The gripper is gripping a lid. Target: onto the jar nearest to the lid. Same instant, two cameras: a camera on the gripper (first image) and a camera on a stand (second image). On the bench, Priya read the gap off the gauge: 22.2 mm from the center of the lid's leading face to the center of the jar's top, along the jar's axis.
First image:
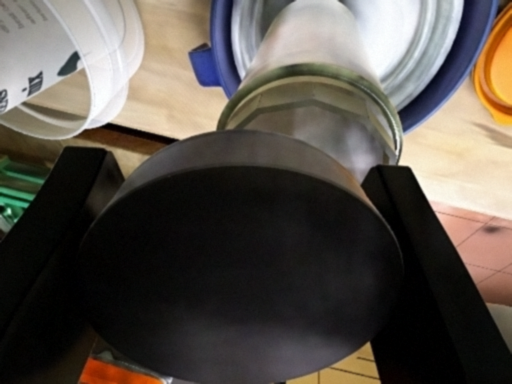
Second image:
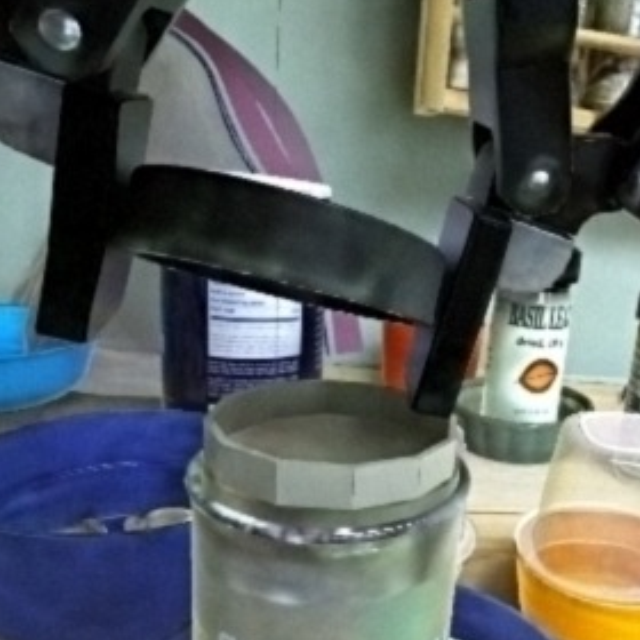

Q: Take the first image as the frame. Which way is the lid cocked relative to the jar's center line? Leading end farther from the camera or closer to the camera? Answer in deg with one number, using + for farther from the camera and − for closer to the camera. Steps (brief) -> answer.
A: If it were straight, the lid would be seen about 59° from end-on
It's seen about 44° from end-on
Its tail end leans 59 - 44 = 15° closer to the camera, so its leading end points farther from the camera
Answer: 15

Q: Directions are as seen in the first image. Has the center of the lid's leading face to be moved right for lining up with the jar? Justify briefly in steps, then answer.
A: Leading end at (243, 253), jar at (300, 183)
Gap along the axis ≈ 22.2 mm
Pushed straight on, it lands at (261, 179)
Its miss has a component of 39.5 px left
Scale that way ≈ 3.98 px/mm
Offset = 39.5 / 3.98 = 9.9 mm
Answer: Yes

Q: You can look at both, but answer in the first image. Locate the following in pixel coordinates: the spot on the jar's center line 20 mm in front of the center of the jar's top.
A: (294, 251)

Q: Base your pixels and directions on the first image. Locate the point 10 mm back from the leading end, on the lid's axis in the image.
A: (242, 296)

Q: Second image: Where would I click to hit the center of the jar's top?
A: (338, 416)

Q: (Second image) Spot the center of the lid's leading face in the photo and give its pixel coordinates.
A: (283, 292)

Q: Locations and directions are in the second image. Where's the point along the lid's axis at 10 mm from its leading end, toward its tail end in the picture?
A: (296, 233)

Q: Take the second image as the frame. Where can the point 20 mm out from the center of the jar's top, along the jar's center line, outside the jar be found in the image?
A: (344, 308)

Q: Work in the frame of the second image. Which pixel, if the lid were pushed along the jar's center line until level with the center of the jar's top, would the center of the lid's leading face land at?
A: (279, 417)

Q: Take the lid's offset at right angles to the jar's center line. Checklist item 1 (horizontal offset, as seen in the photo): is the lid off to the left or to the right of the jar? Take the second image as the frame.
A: Left

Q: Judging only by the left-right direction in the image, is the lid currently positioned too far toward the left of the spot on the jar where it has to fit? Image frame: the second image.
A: Yes

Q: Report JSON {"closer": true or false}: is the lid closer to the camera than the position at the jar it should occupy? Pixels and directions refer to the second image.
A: {"closer": true}

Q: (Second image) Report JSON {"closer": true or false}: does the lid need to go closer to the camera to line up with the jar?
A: {"closer": false}
